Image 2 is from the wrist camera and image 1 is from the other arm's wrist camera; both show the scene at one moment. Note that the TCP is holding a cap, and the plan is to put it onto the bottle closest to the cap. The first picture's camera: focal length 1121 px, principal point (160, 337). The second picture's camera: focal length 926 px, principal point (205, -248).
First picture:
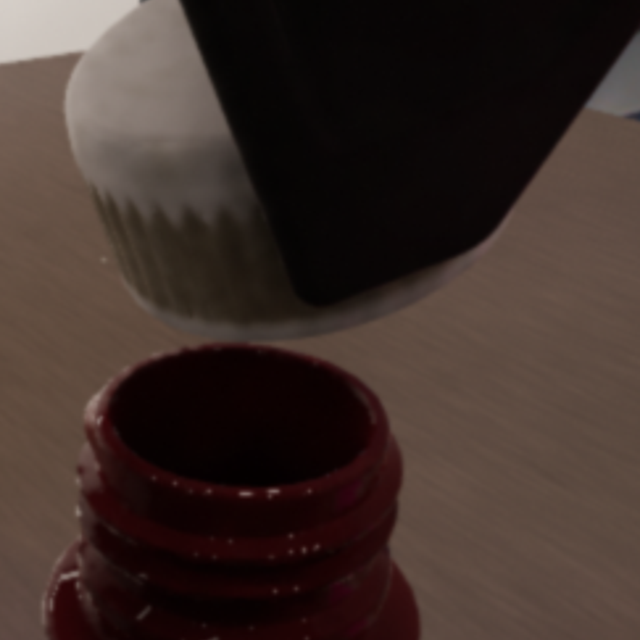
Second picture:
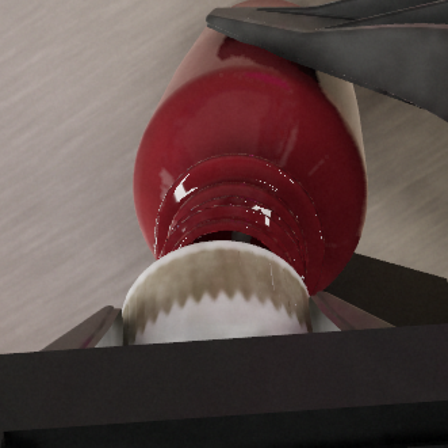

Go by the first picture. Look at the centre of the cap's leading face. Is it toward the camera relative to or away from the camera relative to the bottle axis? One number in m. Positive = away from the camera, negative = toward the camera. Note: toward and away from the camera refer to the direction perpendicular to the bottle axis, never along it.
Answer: 0.0011

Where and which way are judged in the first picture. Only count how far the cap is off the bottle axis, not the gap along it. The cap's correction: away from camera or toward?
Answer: Toward the camera.

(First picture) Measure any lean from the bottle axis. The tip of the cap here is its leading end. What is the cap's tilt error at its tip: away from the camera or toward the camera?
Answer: The tip is off by 14° away from the camera.

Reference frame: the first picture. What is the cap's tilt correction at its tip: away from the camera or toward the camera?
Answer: The tip needs 14° toward the camera.

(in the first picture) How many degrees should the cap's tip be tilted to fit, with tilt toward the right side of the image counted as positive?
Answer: -17°

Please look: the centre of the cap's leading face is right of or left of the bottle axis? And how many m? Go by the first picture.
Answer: right, 0.0043 m
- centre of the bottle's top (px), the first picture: (241, 409)
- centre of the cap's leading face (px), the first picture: (310, 209)
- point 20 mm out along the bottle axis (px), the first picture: (254, 177)
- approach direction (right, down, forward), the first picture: [-0.01, 0.89, 0.46]
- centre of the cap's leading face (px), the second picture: (216, 319)
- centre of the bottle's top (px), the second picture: (228, 294)
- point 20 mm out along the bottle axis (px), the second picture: (216, 359)
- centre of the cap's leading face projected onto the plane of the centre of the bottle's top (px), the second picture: (227, 267)
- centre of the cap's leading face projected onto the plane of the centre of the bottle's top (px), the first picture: (294, 406)
